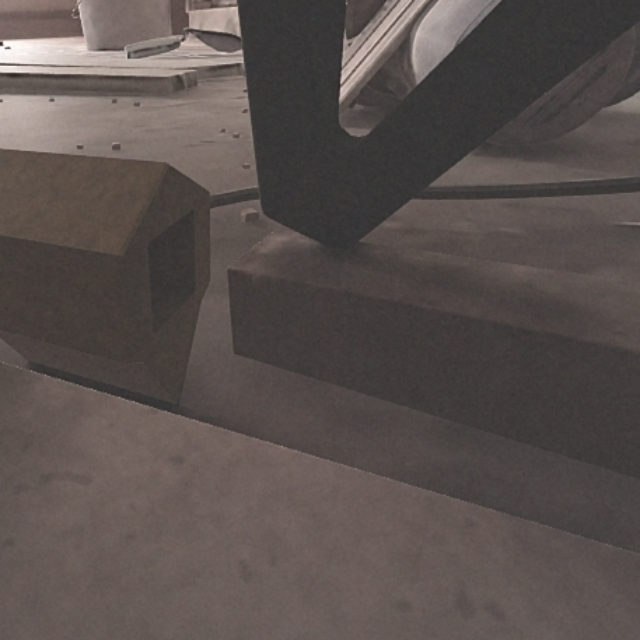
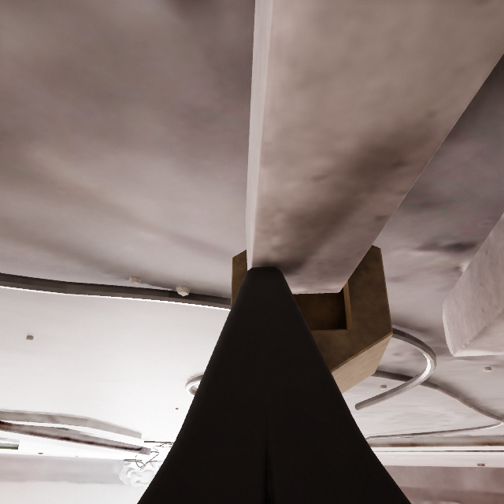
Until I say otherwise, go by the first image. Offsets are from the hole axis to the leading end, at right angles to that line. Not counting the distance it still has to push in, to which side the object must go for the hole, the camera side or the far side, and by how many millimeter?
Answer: To the camera side, 3.0 mm.
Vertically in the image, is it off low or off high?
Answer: Low
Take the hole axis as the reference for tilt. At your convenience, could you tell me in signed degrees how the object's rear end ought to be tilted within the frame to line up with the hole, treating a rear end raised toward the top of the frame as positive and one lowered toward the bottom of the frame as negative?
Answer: +2°
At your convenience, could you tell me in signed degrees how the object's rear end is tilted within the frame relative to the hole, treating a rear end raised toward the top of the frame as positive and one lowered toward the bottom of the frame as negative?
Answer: -2°
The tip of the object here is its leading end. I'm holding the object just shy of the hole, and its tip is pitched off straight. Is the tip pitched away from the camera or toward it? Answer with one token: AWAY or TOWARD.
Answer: AWAY
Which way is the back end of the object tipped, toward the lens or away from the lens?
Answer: Toward the lens
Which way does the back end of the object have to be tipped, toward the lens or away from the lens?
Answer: Away from the lens
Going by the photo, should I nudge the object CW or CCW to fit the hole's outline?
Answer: Nudge it 2° CW.
